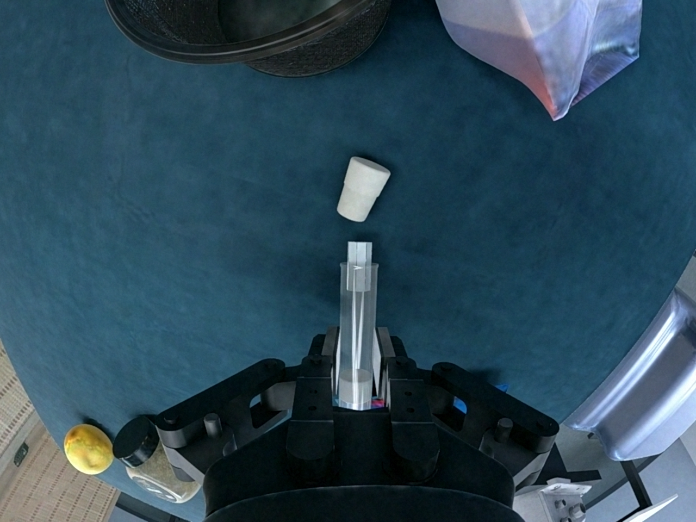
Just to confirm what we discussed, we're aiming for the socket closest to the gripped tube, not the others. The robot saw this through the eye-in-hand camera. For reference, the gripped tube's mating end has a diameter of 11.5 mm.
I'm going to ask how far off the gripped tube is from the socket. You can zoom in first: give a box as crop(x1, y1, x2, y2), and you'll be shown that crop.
crop(290, 180, 420, 310)
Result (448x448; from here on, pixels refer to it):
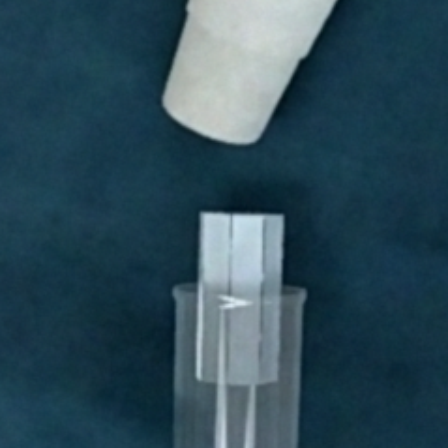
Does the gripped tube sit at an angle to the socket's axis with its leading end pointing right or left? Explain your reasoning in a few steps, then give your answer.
Leading end at (241, 213)
30 mm back along its center line: (235, 414)
If it were straight, that would be at (171, 374)
The difference has a component of 70.7 px right
At about 6.47 px/mm, that's 70.7 / 6.47 = 10.9 mm
Its tail end leans asin(10.9 / 30) = 21° that way, so its leading end points left
Final answer: Left
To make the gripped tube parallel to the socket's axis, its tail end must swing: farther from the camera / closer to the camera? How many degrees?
21° farther
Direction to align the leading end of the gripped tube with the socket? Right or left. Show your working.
Leading end at (241, 213), socket at (210, 120)
Gap along the axis ≈ 11.8 mm
Pushed straight in, it lands at (271, 143)
Its miss has a component of 65.9 px right
Scale that way ≈ 7.03 px/mm
Offset = 65.9 / 7.03 = 9.4 mm
Final answer: Left
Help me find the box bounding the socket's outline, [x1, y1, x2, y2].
[167, 99, 251, 142]
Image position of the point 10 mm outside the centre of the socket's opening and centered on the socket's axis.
(185, 180)
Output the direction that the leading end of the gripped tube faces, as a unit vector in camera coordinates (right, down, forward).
[0.02, -1.00, -0.09]
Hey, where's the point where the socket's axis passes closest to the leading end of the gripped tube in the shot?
(181, 191)
